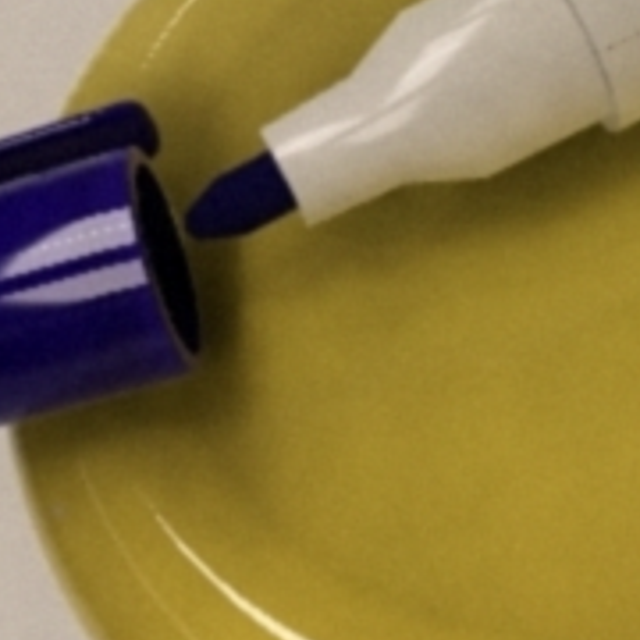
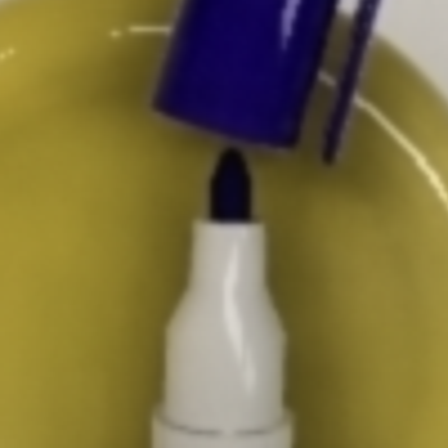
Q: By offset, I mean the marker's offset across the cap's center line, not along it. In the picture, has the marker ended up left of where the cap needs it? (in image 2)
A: No
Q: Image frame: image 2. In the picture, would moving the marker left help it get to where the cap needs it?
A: Yes
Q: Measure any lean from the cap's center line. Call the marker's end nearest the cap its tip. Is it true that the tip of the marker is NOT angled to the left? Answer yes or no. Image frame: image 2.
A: no
